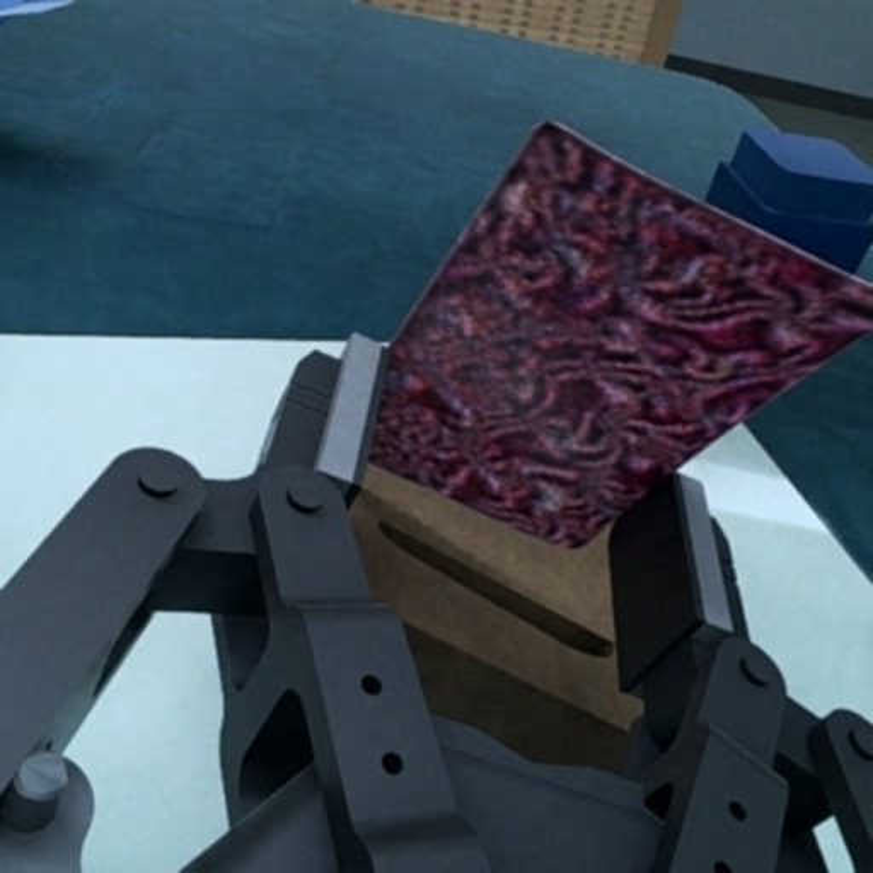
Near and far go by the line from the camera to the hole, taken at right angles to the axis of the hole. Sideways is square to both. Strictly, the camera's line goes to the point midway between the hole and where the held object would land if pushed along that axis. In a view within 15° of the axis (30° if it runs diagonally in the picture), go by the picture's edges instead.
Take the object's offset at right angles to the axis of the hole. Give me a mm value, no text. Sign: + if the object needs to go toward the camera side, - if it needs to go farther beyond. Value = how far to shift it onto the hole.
-1.7
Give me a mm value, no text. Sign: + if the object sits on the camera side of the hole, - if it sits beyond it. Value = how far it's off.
1.7
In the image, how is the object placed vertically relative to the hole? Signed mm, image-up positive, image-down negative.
+20.8 mm
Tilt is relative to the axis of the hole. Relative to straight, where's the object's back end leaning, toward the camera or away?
It's leaning toward the camera.
